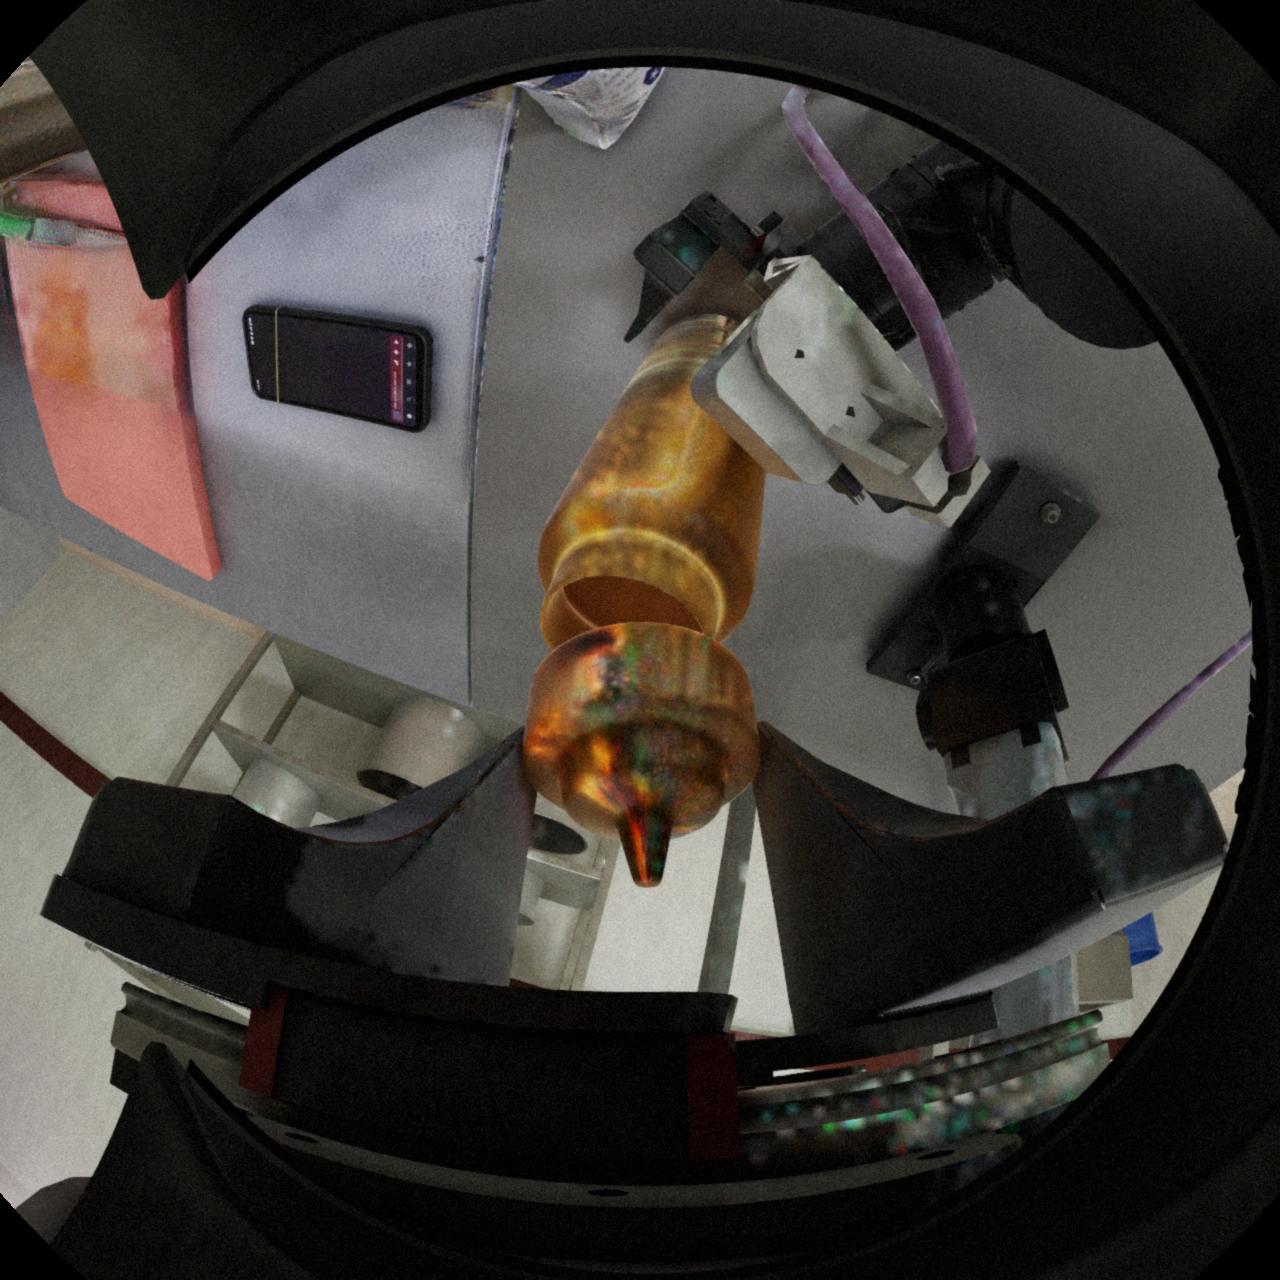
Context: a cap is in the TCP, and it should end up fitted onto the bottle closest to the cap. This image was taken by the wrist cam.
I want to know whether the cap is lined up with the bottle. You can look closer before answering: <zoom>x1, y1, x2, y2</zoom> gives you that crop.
<zoom>410, 320, 950, 860</zoom>
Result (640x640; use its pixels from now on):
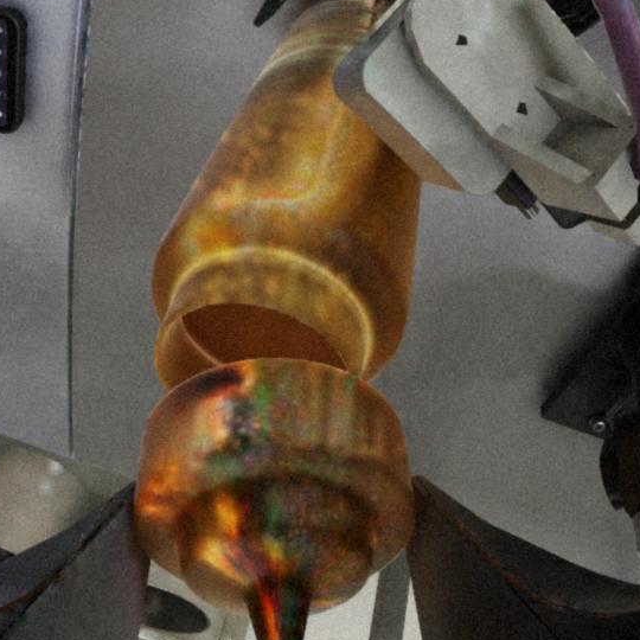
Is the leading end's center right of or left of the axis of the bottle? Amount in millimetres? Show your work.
Leading end at (273, 454), bottle at (252, 380)
Gap along the axis ≈ 22.1 mm
Pushed straight on, it lands at (292, 380)
Its miss has a component of 38.8 px right
Scale that way ≈ 4.17 px/mm
Offset = 38.8 / 4.17 = 9.3 mm
Answer: right, 9.3 mm
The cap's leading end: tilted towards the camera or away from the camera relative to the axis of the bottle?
away
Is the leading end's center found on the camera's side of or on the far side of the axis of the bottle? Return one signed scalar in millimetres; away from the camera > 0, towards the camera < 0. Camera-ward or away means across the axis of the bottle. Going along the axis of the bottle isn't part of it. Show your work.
Leading end at (273, 454), bottle at (252, 380)
Gap along the axis ≈ 22.1 mm
Pushed straight on, it lands at (292, 380)
Its miss has a component of 11.5 px towards the camera
Scale that way ≈ 2.74 px/mm
Offset = 11.5 / 2.74 = 4.2 mm
Answer: -4.2
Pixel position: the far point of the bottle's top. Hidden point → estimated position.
(236, 440)
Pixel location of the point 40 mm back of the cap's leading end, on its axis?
(276, 620)
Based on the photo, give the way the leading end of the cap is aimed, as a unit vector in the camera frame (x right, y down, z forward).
[-0.02, -0.69, 0.72]
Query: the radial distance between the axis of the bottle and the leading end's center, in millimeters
10.2 mm
